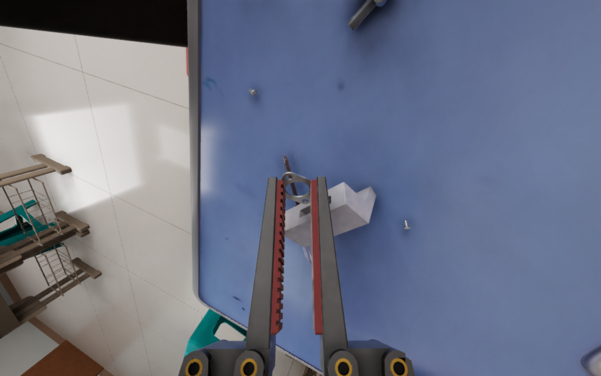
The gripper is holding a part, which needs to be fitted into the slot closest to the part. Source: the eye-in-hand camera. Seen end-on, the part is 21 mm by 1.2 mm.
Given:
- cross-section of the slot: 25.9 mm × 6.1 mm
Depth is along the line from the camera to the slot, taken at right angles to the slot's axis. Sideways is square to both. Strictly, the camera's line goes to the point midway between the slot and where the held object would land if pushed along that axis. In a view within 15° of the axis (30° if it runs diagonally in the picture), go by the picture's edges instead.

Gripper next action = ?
Tilt the part's tail end 12 deg toward the bottom of the picture and 16 deg further from the camera, pivoting on its leading end. Shift the part 2.1 mm further from the camera. Then guide it straight in.
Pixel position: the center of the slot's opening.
(314, 207)
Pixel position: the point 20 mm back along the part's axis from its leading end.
(294, 184)
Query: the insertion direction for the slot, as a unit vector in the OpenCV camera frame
[0.67, 0.51, 0.54]
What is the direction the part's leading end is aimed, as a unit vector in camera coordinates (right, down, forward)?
[0.38, 0.57, 0.73]
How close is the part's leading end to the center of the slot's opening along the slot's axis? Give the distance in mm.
8.1 mm
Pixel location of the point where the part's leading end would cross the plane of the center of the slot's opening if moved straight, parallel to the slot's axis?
(315, 209)
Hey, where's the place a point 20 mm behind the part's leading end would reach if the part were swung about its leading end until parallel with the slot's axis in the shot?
(284, 186)
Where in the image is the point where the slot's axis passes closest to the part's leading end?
(306, 200)
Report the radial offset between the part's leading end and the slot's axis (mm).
2.3 mm
